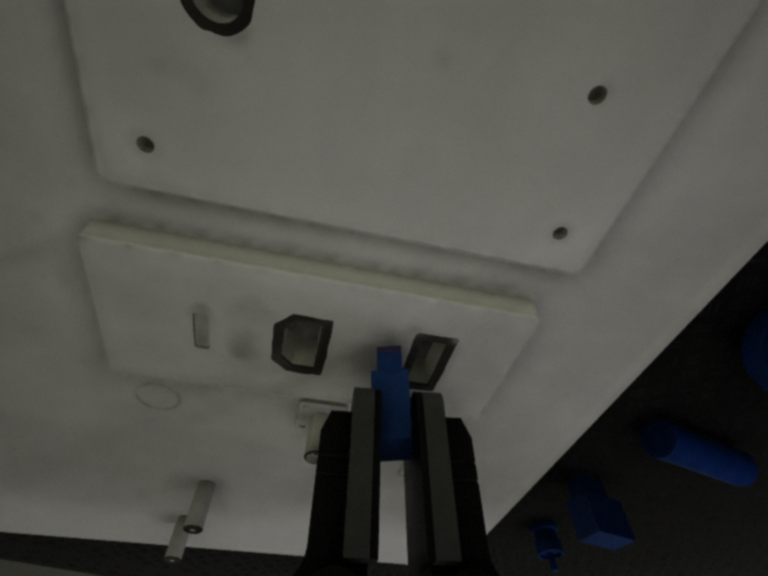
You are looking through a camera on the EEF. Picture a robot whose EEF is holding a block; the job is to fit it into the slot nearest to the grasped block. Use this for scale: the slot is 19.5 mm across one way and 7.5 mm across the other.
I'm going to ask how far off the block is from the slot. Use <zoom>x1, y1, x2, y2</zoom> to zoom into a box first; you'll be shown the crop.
<zoom>300, 270, 500, 470</zoom>
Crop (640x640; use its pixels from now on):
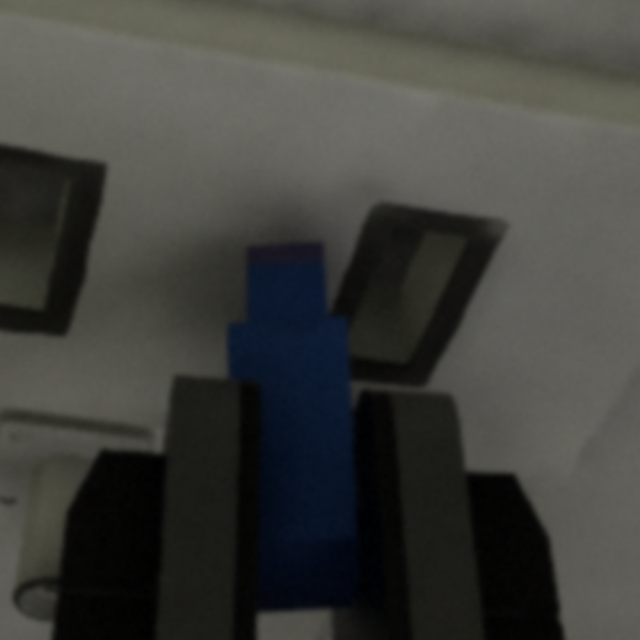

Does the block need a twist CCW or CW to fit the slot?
It needs a 17.7° twist CW.

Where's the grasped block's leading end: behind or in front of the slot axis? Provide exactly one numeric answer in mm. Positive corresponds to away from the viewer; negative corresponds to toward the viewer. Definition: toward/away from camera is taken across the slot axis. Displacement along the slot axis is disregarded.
-3

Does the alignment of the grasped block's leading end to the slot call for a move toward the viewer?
no

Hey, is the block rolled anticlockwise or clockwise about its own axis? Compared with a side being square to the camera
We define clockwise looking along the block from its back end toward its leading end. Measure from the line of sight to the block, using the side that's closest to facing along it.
anticlockwise

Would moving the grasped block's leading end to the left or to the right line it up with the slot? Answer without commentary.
right

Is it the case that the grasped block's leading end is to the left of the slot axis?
yes

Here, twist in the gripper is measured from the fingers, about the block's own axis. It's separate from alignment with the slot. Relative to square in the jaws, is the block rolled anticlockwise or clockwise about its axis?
anticlockwise

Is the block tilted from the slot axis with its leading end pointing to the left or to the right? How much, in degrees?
0.5 degrees left
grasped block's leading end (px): [292, 313]
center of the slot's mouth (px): [402, 301]
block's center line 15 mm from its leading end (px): [297, 455]
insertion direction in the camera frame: [-0.01, -0.64, 0.77]

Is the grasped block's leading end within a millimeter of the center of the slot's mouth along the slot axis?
no
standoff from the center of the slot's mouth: 3 mm
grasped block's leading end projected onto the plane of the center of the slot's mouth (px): [291, 288]
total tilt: 0.9 degrees
